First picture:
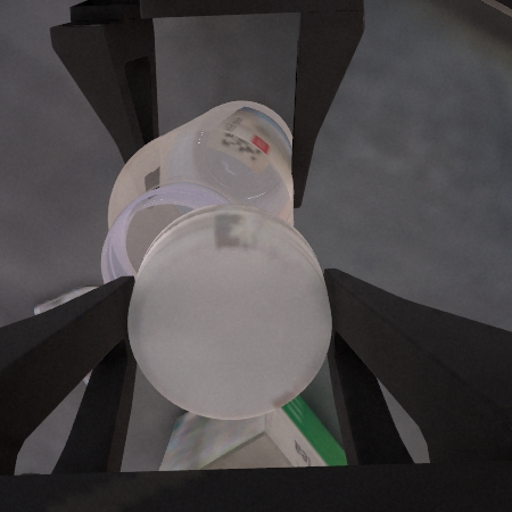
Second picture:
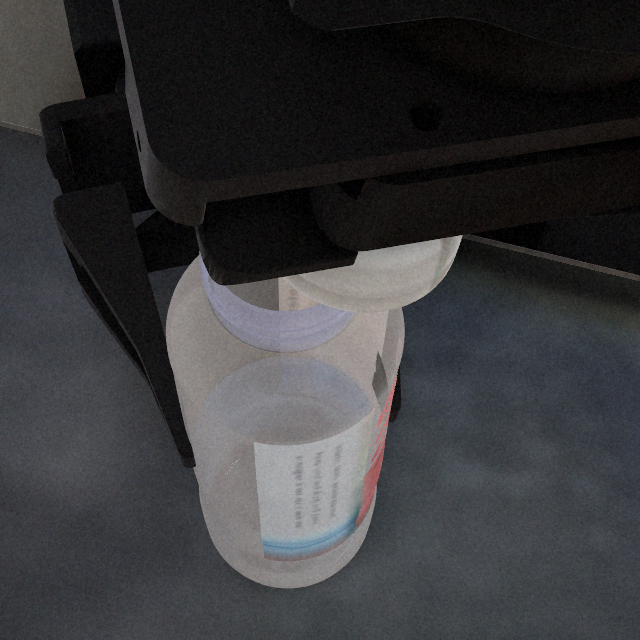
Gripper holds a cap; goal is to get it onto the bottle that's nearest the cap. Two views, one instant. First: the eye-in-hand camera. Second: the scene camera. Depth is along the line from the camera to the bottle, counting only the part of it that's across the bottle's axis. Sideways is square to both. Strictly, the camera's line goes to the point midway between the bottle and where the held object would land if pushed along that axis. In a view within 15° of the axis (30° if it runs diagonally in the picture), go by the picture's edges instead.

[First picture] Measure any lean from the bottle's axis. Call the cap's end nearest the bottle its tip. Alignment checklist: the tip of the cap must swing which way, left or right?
right

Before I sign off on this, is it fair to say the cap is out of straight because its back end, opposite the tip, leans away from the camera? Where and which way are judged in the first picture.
No

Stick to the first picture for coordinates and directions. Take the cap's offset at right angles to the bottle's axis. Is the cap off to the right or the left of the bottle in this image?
The right

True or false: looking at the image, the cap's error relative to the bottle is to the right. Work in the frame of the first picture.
True
